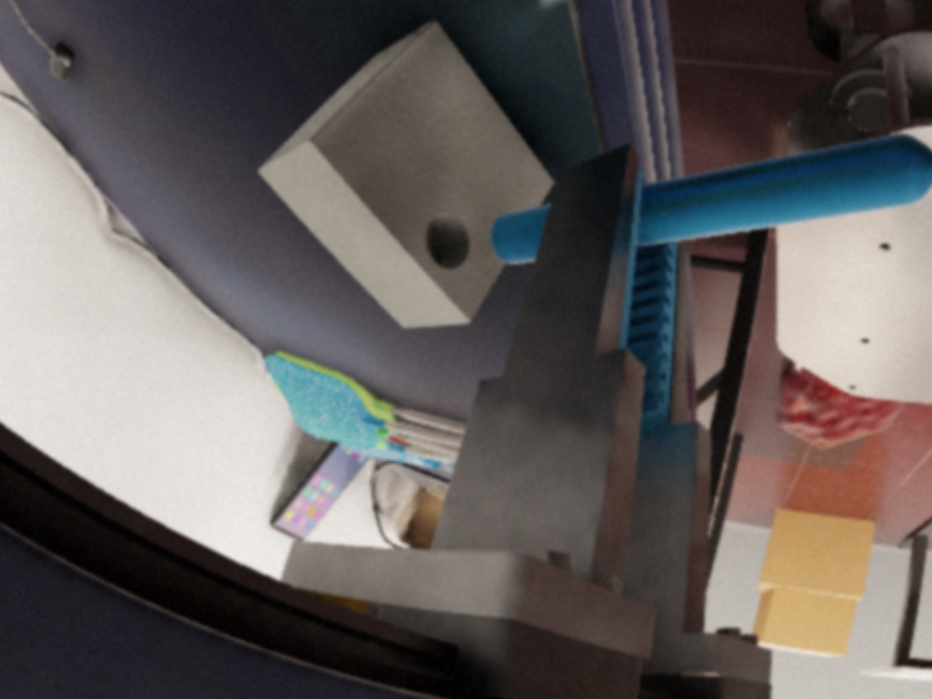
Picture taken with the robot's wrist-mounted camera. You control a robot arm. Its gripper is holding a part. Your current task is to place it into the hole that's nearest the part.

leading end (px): (508, 238)
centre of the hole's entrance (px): (448, 241)
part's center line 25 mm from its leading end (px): (594, 223)
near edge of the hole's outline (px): (426, 245)
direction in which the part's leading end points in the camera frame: [-0.78, 0.14, 0.61]
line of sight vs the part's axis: 48°
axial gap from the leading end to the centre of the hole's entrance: 21.2 mm
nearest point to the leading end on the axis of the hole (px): (505, 228)
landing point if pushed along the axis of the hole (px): (450, 250)
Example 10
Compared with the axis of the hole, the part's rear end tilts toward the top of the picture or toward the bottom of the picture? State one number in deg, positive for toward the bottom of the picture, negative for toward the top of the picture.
1
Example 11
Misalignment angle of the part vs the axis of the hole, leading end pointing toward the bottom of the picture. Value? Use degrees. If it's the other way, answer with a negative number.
-1
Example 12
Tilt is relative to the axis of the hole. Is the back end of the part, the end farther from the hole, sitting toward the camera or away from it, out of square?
Away from it
